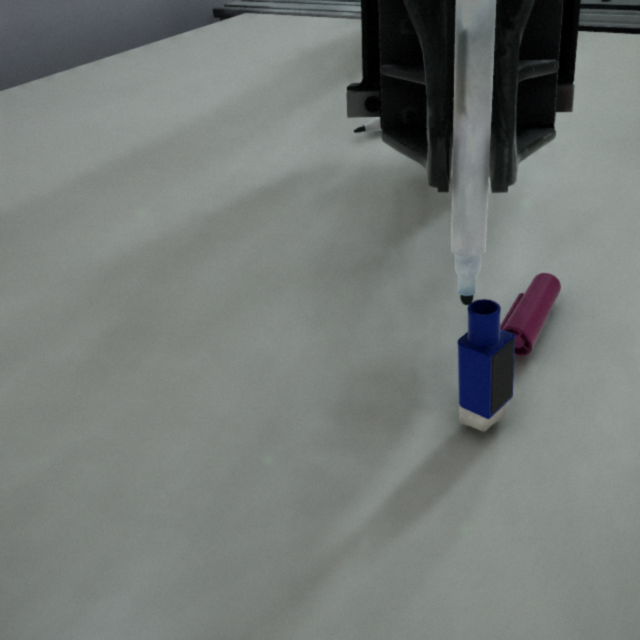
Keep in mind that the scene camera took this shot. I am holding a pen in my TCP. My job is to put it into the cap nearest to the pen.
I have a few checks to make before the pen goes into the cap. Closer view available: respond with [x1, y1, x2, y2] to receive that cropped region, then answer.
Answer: [380, 210, 520, 350]
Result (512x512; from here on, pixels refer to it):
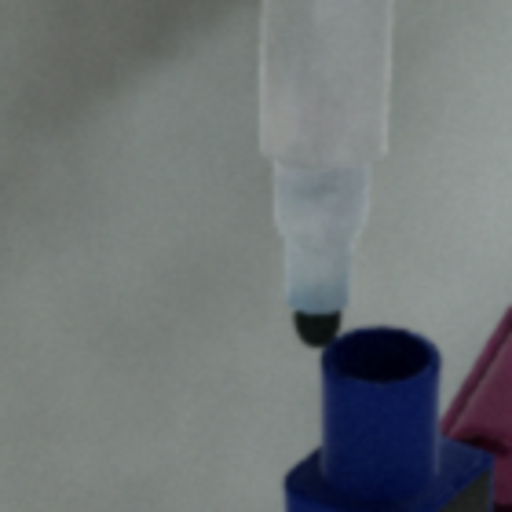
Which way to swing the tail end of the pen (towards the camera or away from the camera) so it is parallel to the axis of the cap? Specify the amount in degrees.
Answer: 10° towards
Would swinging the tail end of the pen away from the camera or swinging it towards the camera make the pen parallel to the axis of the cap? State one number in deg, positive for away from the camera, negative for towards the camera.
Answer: -10
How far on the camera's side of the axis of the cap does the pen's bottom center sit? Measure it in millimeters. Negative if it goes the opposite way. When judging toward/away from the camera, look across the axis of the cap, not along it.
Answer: -0.3
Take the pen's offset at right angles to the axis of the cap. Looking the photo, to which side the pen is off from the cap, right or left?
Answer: Left
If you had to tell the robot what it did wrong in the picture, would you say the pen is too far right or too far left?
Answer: I'd say it's too far left.
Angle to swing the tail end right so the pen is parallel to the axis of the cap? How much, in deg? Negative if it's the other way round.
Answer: -2
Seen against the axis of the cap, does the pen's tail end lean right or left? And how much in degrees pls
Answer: 2° right
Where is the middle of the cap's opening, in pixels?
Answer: (380, 355)
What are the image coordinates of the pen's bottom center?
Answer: (316, 346)
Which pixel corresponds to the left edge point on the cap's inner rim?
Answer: (330, 356)
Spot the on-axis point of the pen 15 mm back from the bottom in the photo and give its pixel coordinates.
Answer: (322, 159)
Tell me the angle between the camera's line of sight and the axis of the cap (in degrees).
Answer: 58
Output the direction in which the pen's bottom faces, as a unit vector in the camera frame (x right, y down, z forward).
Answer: [0.05, 0.92, 0.39]
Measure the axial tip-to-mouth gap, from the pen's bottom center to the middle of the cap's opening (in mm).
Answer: 0.7
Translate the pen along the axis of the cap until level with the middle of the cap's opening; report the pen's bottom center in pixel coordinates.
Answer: (316, 354)
